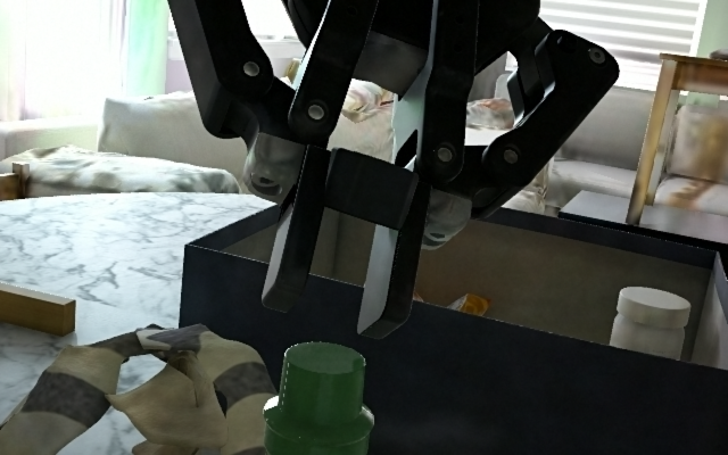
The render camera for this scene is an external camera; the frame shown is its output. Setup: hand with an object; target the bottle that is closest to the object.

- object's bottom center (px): [358, 217]
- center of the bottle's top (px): [325, 357]
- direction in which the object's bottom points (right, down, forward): [-0.32, 0.95, 0.02]
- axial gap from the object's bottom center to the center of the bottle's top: 33.8 mm
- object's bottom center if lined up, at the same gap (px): [340, 225]
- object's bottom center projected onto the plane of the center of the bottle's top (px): [343, 344]
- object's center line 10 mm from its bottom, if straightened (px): [362, 178]
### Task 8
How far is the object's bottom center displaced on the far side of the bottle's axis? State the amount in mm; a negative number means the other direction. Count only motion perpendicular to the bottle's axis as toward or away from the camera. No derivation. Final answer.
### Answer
+10.0
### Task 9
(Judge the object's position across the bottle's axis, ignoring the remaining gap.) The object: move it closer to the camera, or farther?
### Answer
Closer
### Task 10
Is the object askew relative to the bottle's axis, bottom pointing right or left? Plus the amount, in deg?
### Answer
left, 11.8 deg
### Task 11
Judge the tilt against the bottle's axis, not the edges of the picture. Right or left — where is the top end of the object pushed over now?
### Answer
It is pushed over to the right.
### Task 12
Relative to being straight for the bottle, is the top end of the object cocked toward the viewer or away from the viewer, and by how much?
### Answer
Away from the viewer, 12.4°
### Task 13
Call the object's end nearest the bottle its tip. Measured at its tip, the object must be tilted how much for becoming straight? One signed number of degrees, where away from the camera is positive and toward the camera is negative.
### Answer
+12.4°
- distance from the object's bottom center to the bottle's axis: 10.8 mm
